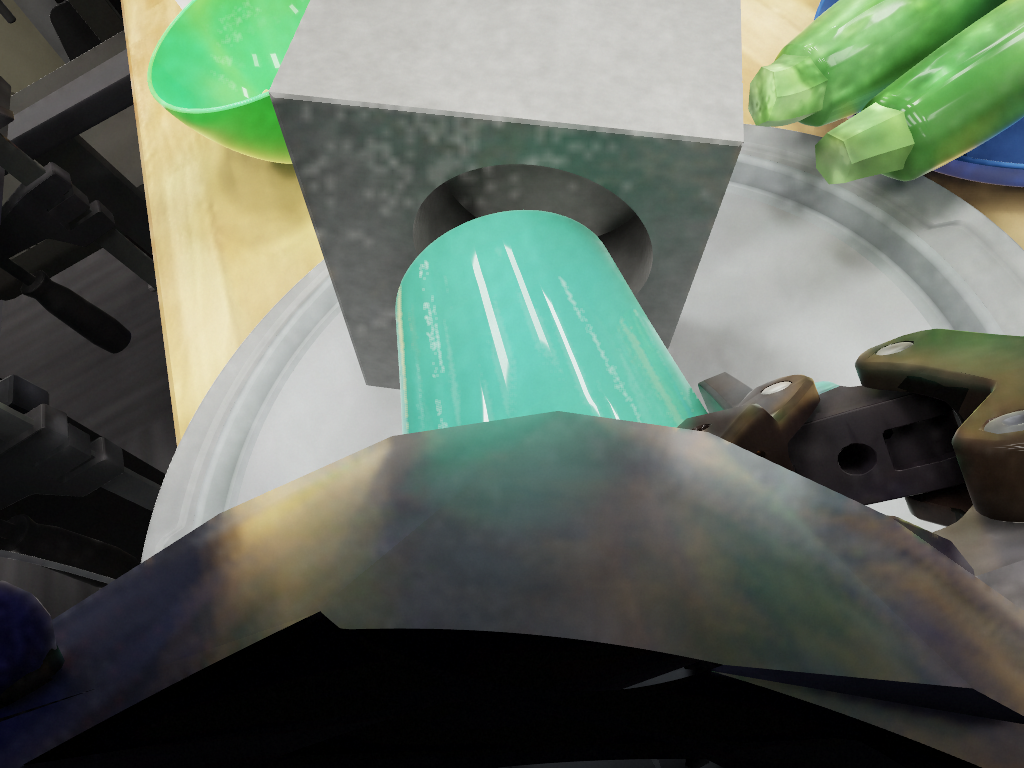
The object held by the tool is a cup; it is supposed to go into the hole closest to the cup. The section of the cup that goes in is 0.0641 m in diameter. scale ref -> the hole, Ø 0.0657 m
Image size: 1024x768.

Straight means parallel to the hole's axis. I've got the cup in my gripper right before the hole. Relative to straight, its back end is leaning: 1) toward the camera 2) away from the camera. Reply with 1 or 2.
1

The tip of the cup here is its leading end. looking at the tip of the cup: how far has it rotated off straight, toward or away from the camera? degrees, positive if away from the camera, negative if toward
+8°

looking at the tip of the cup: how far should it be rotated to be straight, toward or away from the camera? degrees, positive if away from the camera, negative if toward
-8°

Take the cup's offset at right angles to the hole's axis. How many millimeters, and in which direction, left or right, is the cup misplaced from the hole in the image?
6.0 mm, left

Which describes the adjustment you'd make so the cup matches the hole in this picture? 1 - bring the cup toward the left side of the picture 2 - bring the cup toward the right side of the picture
2

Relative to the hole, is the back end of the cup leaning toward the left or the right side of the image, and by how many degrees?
Toward the right side, 20 degrees

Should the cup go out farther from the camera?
No

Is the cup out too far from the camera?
Yes

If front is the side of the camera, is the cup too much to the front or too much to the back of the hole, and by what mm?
Too much to the back, 1.4 mm.
